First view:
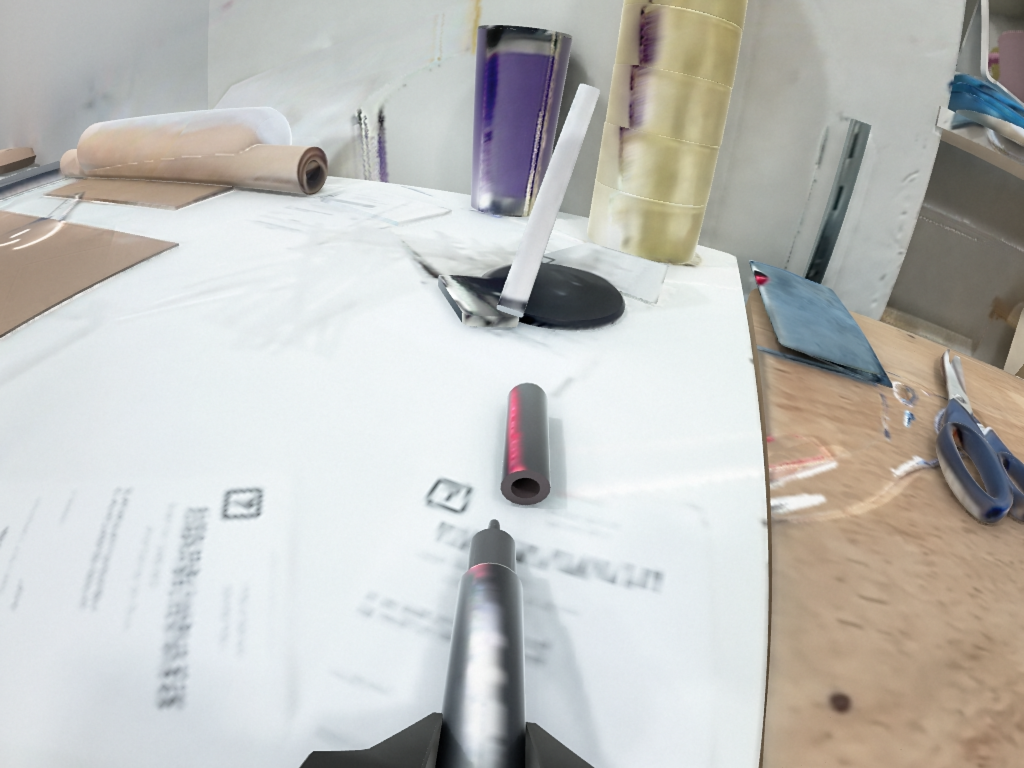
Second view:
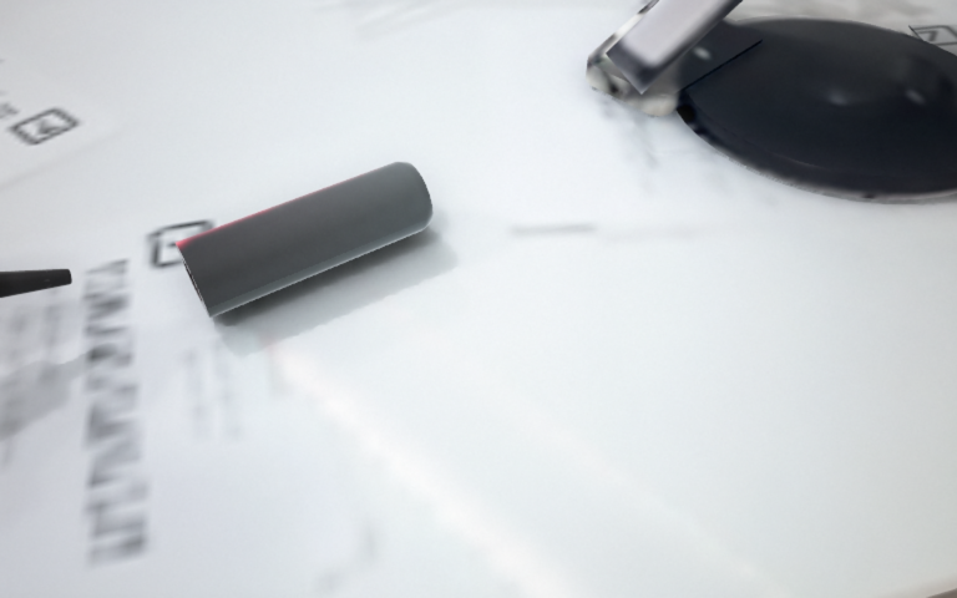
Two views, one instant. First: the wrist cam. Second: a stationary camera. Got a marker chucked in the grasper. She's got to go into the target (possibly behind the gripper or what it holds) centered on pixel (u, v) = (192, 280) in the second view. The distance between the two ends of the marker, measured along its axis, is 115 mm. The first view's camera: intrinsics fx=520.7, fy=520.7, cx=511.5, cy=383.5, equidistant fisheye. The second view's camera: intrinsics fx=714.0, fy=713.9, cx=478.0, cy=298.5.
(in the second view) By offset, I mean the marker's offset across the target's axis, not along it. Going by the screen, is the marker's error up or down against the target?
The error is up on the screen.

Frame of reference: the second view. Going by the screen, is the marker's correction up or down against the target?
The correction is down on the screen.

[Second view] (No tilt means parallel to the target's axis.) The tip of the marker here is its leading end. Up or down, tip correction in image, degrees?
Up 14°

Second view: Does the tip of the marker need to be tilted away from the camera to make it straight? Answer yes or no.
no

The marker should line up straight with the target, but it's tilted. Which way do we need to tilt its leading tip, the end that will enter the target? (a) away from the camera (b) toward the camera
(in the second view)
b

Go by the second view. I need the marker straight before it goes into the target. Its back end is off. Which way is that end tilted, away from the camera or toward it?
Toward the camera.

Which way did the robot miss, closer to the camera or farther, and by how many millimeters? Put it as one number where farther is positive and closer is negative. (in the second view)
+4 mm

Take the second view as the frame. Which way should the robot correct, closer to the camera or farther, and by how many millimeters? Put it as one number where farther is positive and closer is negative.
-4 mm

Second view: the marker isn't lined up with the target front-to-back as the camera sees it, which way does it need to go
forward, toward the camera
